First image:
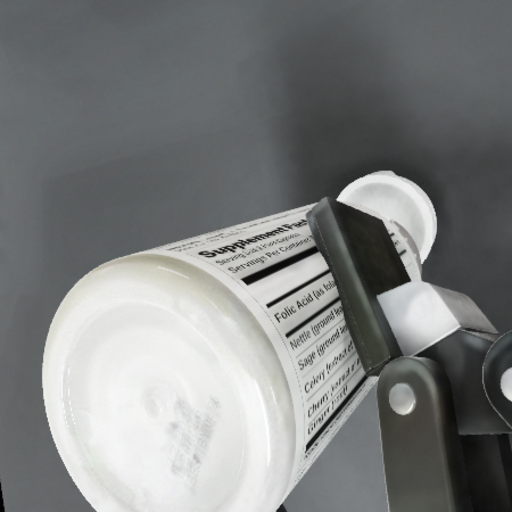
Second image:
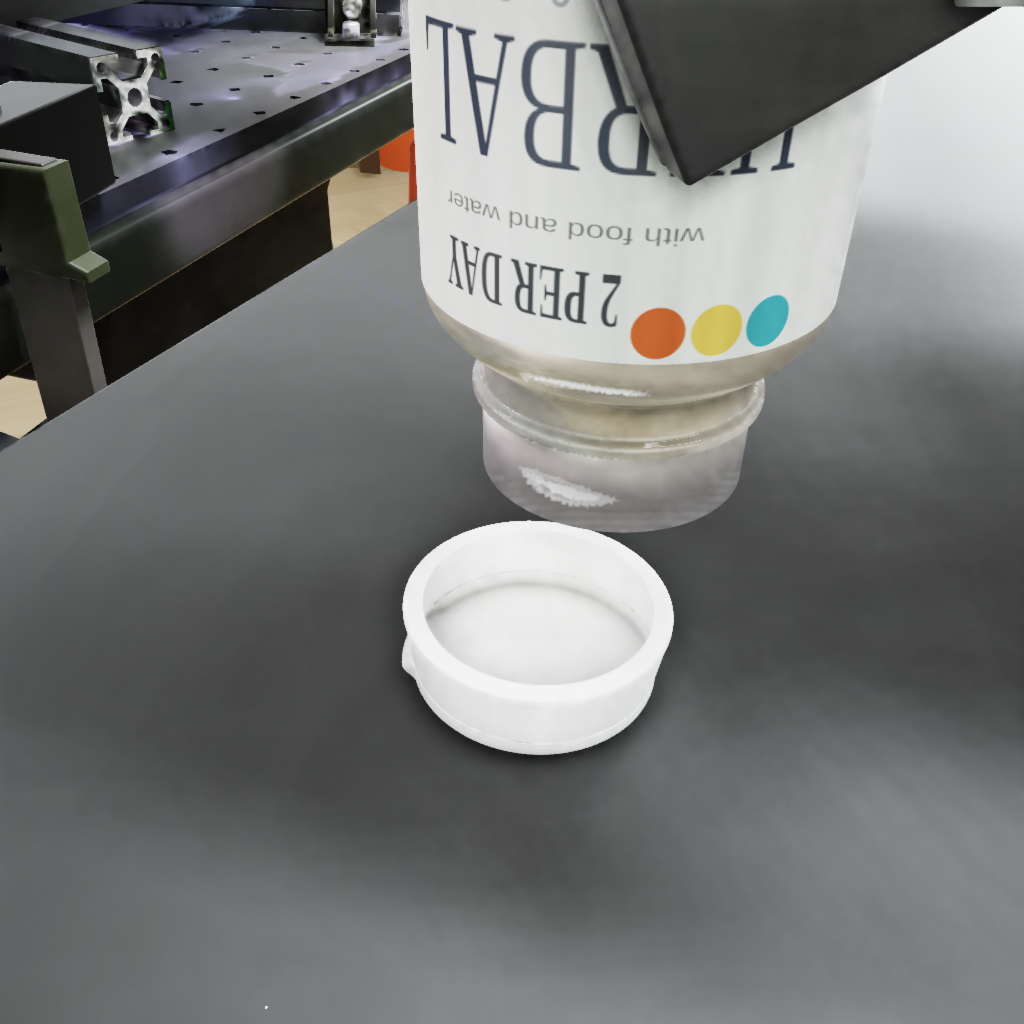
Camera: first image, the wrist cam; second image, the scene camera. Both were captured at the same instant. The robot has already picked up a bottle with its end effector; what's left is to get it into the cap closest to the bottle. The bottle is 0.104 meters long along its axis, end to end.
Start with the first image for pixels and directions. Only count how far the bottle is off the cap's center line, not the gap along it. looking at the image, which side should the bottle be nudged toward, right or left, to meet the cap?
left

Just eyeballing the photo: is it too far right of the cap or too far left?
It's too far right.

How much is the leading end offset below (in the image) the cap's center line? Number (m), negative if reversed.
0.0069

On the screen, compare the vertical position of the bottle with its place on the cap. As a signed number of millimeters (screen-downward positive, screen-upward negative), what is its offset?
+6.9 mm

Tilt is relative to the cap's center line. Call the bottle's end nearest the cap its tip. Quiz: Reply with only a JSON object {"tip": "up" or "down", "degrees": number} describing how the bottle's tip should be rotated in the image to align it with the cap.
{"tip": "up", "degrees": 2}

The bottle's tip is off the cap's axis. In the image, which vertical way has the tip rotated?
Down

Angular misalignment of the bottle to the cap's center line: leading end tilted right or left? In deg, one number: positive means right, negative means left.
1

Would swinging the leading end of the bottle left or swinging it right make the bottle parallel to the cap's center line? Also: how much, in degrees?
left, 1°
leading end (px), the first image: (370, 264)
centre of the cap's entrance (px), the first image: (379, 228)
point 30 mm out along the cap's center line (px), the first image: (351, 245)
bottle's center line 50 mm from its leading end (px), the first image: (302, 309)
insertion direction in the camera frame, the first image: [0.37, -0.12, 0.92]
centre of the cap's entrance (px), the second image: (538, 600)
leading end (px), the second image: (610, 455)
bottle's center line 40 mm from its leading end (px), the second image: (635, 158)
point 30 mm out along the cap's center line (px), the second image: (551, 432)
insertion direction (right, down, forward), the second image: [-0.04, 0.81, 0.59]
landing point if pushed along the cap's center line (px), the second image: (593, 596)
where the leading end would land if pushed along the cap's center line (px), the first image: (392, 247)
